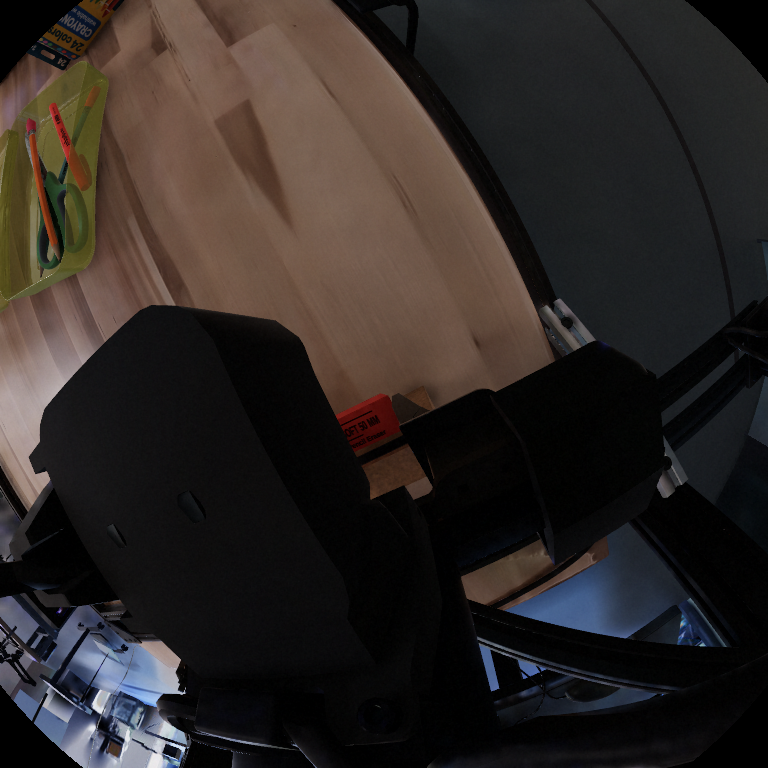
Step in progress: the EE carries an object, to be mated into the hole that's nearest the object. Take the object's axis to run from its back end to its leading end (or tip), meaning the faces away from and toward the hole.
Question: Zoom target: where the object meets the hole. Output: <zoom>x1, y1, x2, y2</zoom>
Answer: <zoom>290, 350, 460, 520</zoom>
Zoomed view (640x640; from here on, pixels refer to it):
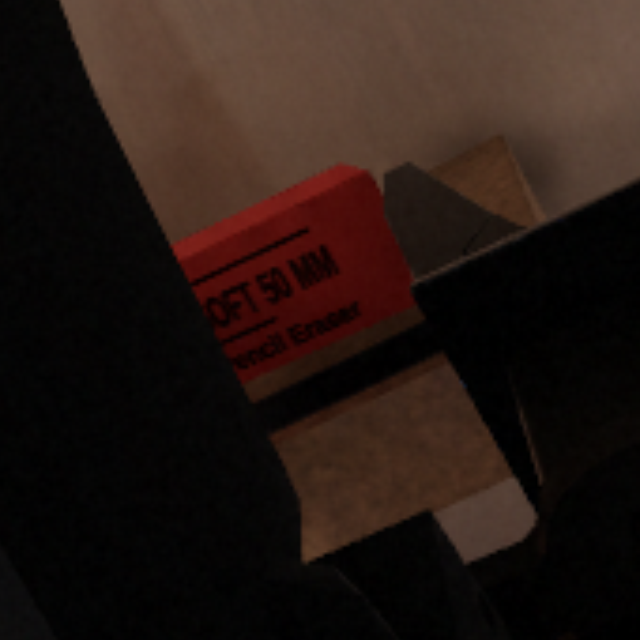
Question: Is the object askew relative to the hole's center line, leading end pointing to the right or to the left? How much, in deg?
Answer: 0 degrees
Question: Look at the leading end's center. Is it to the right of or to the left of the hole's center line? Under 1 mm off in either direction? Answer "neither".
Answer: neither
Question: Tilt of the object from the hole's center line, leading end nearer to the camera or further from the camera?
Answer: further
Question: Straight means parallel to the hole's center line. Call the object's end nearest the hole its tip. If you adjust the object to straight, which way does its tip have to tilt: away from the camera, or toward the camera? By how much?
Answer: Toward the camera, 5 degrees
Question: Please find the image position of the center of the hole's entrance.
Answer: (314, 393)
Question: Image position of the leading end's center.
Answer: (289, 350)
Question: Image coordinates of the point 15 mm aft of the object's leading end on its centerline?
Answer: (235, 263)
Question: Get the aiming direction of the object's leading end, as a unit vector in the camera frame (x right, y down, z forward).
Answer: [0.45, 0.83, 0.33]
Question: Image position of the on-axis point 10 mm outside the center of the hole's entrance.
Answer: (278, 336)
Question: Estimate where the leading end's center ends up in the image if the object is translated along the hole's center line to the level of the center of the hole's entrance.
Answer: (316, 392)
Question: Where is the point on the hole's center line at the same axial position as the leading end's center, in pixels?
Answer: (287, 351)
